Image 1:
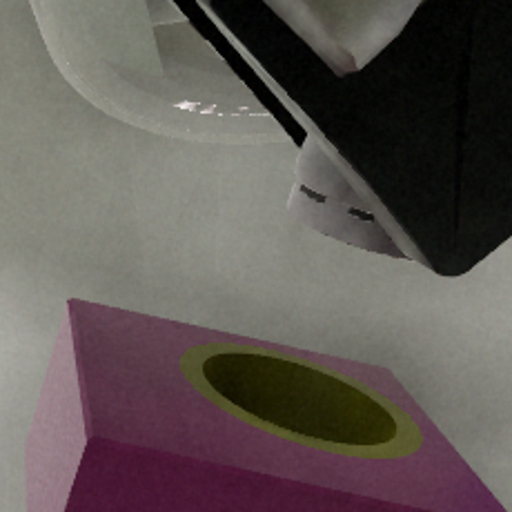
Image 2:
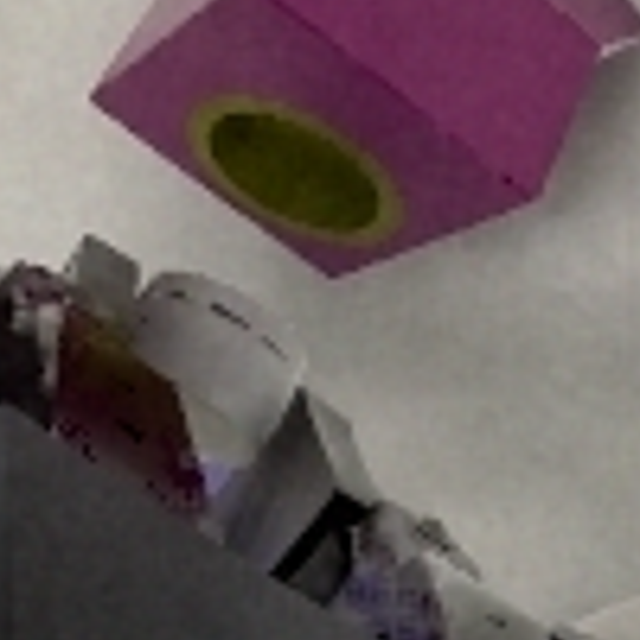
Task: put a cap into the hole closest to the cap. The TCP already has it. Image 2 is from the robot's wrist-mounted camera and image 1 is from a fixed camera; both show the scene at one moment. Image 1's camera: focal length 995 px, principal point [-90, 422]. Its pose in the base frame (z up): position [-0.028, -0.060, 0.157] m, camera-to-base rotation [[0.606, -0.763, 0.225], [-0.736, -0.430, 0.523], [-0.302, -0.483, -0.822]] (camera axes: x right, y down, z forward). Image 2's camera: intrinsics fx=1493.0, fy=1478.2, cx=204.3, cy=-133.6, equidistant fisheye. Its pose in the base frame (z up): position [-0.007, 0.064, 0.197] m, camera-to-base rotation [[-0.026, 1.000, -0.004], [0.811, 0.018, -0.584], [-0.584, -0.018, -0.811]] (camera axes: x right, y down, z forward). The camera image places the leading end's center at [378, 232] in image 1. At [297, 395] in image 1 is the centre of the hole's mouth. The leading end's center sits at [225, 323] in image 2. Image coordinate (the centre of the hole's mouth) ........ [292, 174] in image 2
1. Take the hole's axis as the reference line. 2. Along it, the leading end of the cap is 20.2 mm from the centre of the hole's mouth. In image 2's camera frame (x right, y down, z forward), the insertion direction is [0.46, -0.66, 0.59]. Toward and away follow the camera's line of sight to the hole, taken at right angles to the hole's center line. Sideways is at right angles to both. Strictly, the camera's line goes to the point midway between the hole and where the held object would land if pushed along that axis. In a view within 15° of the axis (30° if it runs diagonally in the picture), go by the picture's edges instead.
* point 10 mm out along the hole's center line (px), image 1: [330, 318]
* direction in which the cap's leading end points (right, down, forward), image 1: [-0.18, 0.86, 0.48]
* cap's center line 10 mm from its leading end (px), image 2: [185, 392]
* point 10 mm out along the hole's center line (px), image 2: [256, 239]
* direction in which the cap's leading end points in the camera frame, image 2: [0.46, -0.64, 0.61]
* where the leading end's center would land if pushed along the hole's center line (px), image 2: [300, 191]
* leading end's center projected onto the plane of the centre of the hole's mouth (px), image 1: [310, 390]
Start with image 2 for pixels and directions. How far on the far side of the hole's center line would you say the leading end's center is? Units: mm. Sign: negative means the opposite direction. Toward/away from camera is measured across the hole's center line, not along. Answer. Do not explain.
2.9
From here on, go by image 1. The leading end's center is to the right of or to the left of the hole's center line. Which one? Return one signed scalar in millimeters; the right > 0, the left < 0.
1.1
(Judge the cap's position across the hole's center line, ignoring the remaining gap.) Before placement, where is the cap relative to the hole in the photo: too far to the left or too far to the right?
It's too far to the right.
